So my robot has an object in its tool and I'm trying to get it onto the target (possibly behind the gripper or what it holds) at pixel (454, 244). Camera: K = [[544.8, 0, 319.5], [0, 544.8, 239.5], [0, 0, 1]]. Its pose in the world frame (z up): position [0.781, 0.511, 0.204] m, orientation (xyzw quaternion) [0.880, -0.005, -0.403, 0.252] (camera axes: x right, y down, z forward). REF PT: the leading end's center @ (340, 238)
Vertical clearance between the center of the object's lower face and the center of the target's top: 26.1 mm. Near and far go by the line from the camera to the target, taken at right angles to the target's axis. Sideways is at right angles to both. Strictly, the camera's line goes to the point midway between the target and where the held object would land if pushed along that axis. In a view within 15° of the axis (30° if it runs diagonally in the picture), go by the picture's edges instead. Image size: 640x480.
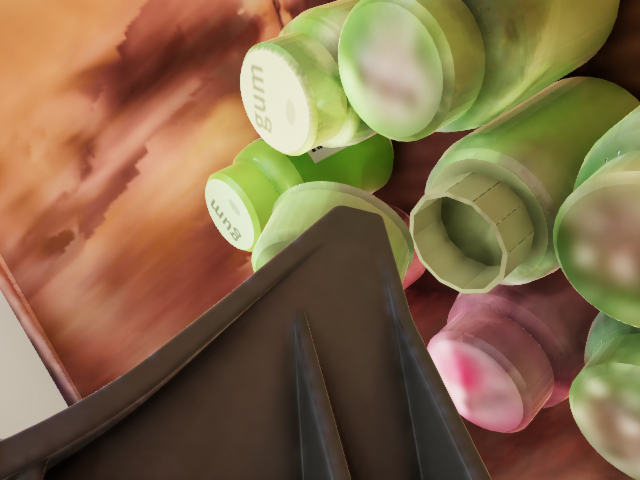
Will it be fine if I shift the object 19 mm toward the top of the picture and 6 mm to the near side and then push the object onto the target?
No. That move goes the wrong way. Swing the object's tail end 26° toward the top of the picture and 8° to the far side, pivoting on its leading end. Move the object 19 mm toward the bottom of the picture and 6 mm to the near side. Then slide it straight on.

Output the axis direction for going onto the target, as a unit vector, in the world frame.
[0.00, 0.00, -1.00]

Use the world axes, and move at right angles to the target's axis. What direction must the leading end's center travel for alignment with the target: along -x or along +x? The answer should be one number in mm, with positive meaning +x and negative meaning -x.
+16

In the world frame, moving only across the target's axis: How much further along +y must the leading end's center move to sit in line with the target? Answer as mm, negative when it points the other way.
-12
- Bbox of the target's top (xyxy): [409, 191, 506, 293]
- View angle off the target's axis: 46°
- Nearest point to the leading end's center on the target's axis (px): (395, 291)
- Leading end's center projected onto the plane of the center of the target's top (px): (402, 198)
